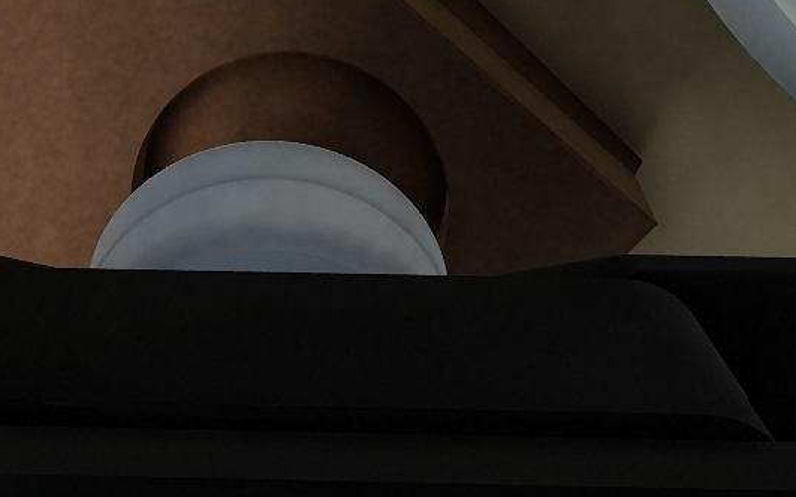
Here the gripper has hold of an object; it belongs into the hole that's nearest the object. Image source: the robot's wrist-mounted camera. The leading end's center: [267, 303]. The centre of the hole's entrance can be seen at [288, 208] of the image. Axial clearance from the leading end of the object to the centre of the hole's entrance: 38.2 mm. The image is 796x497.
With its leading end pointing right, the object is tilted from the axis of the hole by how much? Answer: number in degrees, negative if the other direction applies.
-7

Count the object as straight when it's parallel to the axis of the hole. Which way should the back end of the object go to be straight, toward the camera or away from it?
Toward the camera, by 9°.

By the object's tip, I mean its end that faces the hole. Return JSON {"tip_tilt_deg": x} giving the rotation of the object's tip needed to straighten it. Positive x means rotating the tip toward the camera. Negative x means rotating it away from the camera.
{"tip_tilt_deg": -9}

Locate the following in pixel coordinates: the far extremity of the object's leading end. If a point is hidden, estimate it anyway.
[227, 449]

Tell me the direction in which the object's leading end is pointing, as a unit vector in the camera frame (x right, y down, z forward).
[0.02, -0.45, 0.89]

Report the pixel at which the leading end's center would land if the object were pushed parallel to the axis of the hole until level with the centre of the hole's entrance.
[290, 210]

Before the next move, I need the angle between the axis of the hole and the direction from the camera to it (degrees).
17°

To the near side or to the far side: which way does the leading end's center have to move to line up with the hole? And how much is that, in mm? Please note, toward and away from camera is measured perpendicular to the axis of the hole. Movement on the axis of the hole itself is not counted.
Near side, 0.2 mm
